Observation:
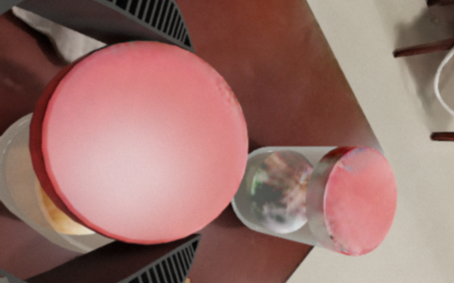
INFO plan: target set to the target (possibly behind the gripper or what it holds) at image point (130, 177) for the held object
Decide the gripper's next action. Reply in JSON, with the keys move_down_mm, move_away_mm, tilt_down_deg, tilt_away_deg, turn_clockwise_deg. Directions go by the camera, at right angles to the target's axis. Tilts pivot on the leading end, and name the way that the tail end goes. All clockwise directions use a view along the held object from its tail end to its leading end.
{"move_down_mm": 13.8, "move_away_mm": 0.8, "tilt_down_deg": 0, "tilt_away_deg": -1, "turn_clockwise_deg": 0}

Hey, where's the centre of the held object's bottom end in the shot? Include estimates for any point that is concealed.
(145, 143)

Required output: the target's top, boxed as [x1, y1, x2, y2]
[34, 98, 204, 256]

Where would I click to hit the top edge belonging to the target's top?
(136, 98)

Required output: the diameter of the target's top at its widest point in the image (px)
171 px

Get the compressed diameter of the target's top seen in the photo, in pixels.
157 px

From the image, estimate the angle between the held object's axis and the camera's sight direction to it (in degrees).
21 degrees

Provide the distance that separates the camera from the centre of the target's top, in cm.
19.3 cm

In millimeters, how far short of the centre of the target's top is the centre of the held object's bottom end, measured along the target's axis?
16 mm

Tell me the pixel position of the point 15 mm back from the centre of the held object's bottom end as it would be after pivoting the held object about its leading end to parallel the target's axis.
(161, 143)

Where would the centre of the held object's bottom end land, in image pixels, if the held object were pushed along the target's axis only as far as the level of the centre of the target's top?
(130, 143)

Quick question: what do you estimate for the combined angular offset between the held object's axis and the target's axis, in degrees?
1 degree
